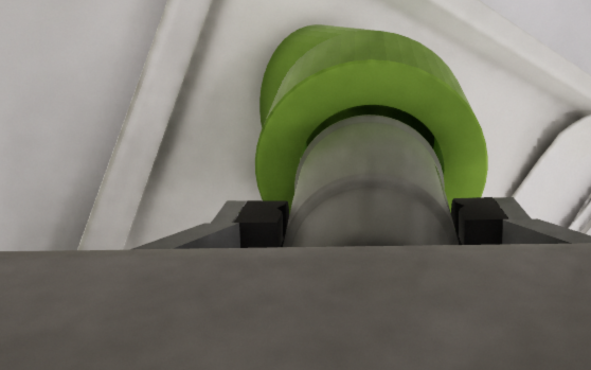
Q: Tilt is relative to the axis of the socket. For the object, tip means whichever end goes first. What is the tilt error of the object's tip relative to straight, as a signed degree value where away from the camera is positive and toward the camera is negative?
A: +12°
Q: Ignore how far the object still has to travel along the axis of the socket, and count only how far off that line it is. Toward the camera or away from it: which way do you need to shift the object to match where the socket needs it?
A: Toward
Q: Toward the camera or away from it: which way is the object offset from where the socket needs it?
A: Away
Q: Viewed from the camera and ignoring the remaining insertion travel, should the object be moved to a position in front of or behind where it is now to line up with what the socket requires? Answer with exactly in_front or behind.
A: in_front
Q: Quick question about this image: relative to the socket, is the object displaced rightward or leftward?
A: It's displaced leftward.
